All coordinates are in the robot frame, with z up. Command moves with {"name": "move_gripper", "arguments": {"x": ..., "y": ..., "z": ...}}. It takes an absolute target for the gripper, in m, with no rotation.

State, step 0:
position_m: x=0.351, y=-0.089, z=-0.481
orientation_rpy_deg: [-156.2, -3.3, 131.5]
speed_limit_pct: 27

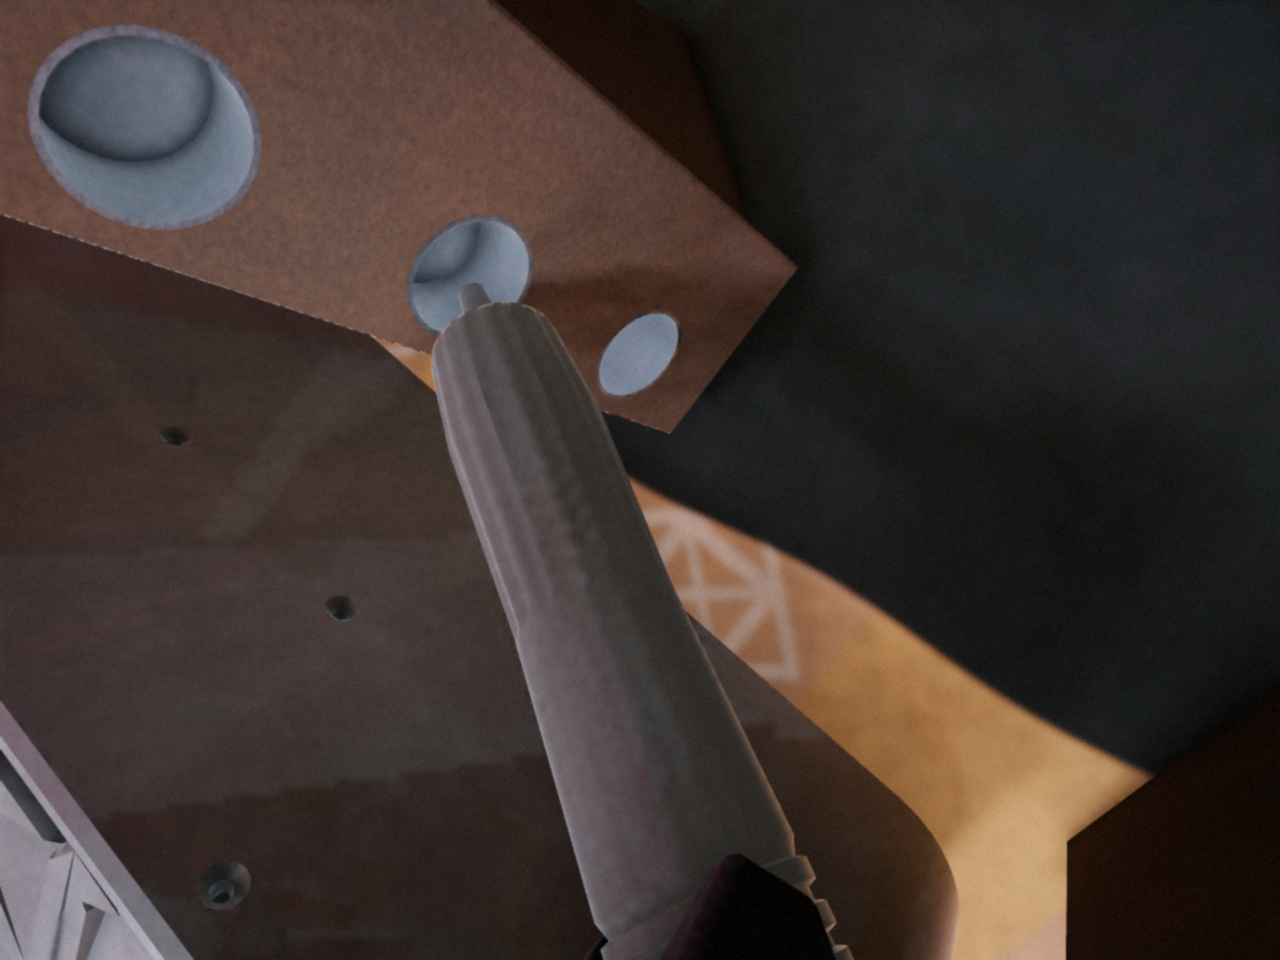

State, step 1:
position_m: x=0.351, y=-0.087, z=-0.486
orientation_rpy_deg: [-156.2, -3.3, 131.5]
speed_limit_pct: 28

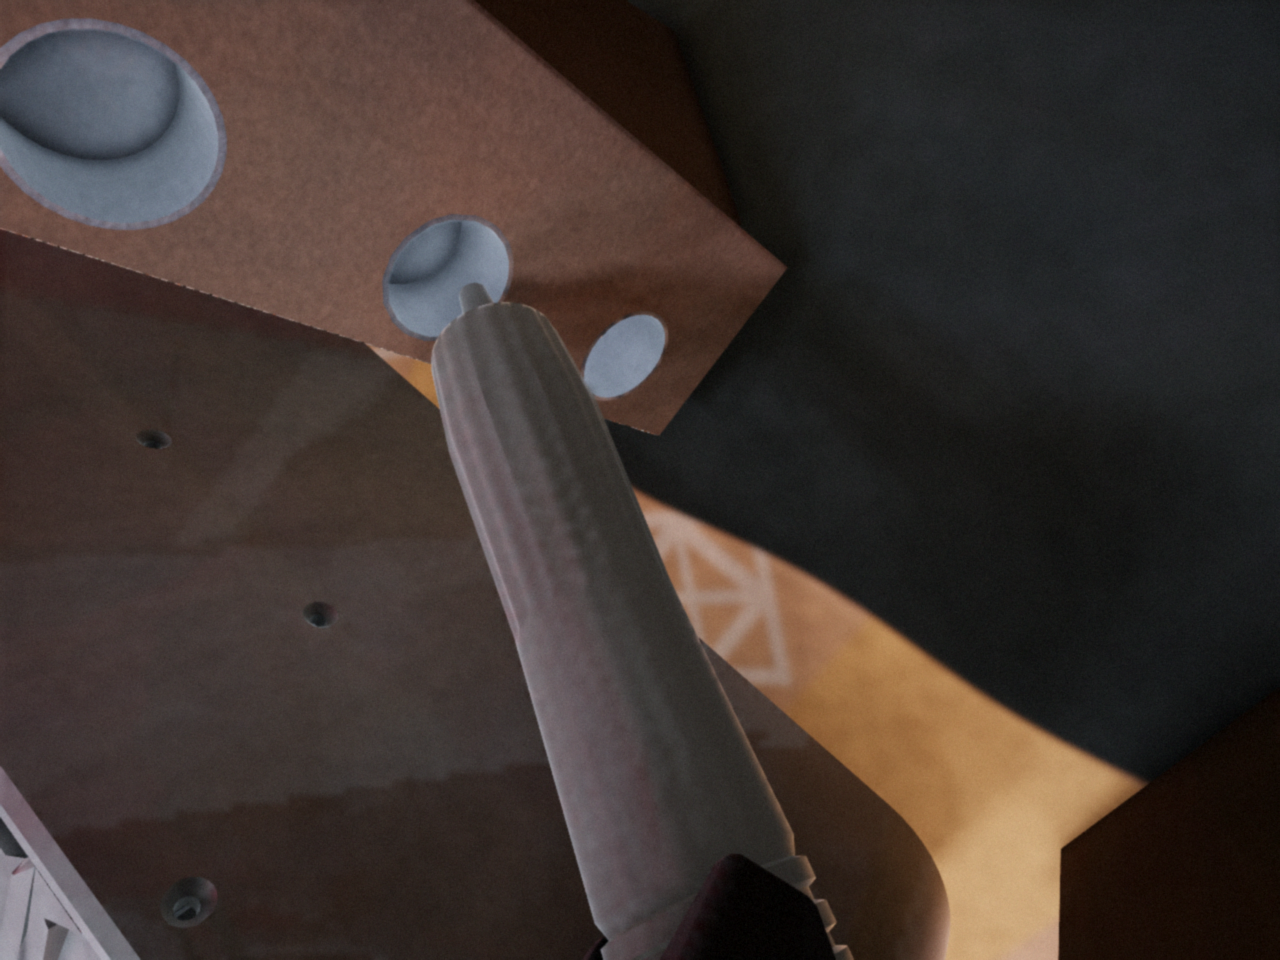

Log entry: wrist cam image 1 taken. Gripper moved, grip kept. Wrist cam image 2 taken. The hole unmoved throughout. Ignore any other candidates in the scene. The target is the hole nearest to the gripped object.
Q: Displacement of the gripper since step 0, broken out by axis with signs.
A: x=0.000, y=0.002, z=-0.005

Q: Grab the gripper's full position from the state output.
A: x=0.351, y=-0.087, z=-0.486
